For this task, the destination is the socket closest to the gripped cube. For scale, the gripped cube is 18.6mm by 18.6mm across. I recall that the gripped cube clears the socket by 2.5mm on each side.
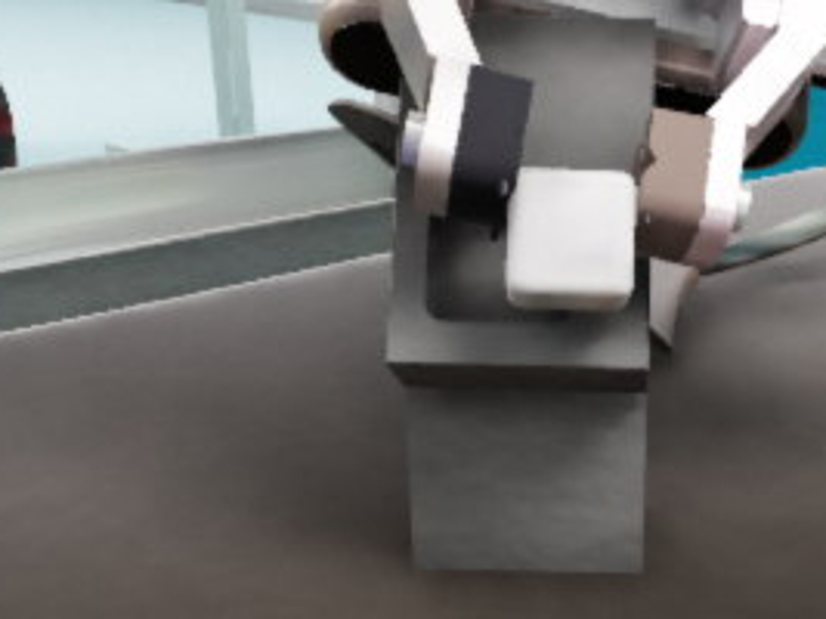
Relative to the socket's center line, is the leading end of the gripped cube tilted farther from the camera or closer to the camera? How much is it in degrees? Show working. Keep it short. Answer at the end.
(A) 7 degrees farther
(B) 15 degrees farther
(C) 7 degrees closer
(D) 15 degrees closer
If it were straight, the gripped cube would be seen about 17° from end-on
It's seen about 10° from end-on
Its tail end leans 17 - 10 = 7° closer to the camera, so its leading end points farther from the camera
Final answer: A

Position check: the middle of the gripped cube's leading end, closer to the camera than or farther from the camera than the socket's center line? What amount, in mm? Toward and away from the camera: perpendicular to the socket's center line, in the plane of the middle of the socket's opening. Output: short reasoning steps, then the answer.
Leading end at (568, 253), socket at (500, 250)
Gap along the axis ≈ 3.8 mm
Pushed straight in, it lands at (569, 260)
Its miss has a component of 24.7 px closer to the camera
Scale that way ≈ 5.99 px/mm
Offset = 24.7 / 5.99 = 4.1 mm
Final answer: Closer, 4.1 mm

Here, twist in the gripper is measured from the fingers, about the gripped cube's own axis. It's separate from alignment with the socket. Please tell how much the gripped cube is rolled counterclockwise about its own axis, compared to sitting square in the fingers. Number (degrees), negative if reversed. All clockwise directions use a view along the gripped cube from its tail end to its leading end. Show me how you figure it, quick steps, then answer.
Across its leading end, its midline runs from (511, 251) to (624, 255)
Square in the fingers, that would run from (512, 242) to (623, 263)
So it's rolled about 8° counterclockwise
Final answer: 8

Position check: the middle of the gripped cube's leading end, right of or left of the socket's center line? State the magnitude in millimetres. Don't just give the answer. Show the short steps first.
Leading end at (568, 253), socket at (500, 250)
Gap along the axis ≈ 3.8 mm
Pushed straight in, it lands at (569, 260)
Its miss has a component of 64.5 px right
Scale that way ≈ 6.21 px/mm
Offset = 64.5 / 6.21 = 10.4 mm
Final answer: Right, 10.4 mm

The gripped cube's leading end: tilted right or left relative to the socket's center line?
Left

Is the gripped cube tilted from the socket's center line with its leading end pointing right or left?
Left

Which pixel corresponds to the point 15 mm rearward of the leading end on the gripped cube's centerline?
(571, 235)

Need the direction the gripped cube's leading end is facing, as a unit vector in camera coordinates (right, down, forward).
[-0.09, 0.04, 1.00]

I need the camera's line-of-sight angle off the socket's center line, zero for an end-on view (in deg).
18 degrees
